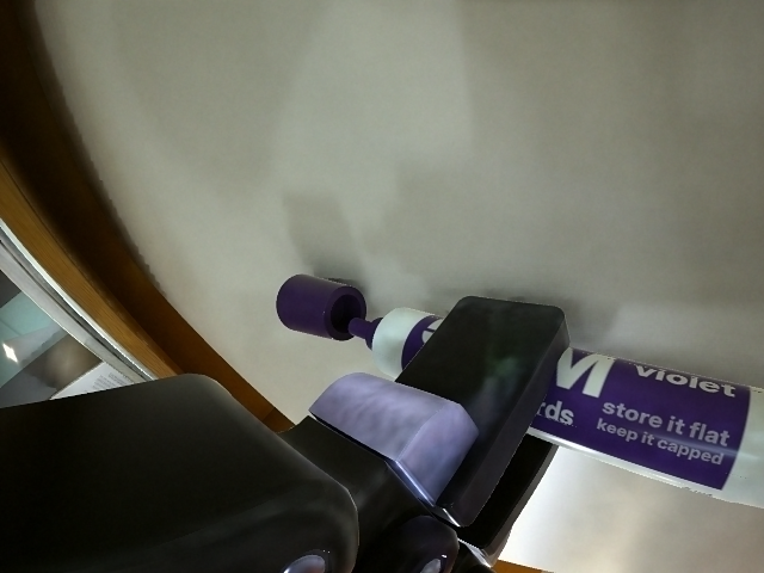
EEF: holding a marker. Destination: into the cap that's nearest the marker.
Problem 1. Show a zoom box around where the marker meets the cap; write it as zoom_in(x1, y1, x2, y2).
zoom_in(300, 280, 470, 450)
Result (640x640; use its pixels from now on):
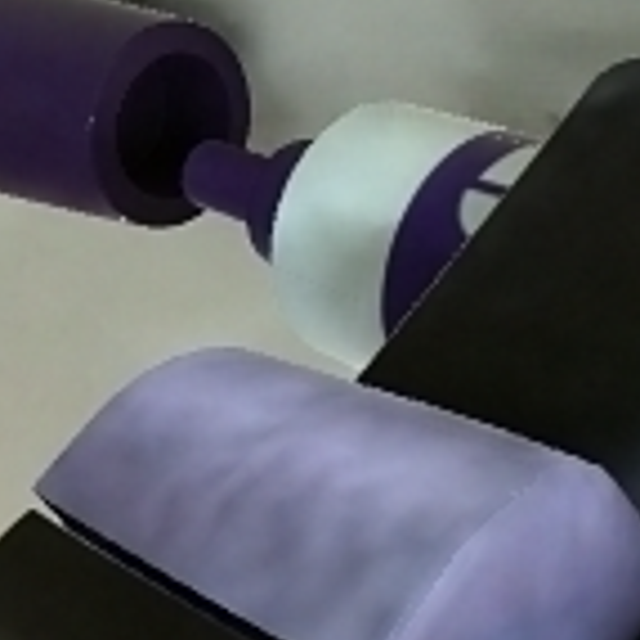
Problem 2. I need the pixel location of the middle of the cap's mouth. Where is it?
(175, 125)
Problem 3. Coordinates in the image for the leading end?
(193, 167)
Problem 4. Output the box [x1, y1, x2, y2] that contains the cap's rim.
[116, 51, 231, 199]
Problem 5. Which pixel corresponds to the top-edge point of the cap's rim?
(194, 53)
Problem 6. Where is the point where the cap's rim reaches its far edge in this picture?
(228, 140)
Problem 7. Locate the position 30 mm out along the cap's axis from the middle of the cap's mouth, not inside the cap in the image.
(490, 200)
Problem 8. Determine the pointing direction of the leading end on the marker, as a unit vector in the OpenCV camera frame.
[-0.65, -0.13, 0.75]
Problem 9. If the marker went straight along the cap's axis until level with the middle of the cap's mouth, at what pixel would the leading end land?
(171, 161)
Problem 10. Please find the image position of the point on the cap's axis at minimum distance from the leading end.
(197, 131)
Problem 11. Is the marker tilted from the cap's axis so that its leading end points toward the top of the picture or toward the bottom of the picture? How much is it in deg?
Up, 2.7°
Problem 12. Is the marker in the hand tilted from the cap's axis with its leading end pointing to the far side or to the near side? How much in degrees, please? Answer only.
Far side, 3.2°
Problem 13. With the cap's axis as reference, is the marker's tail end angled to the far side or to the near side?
Near side
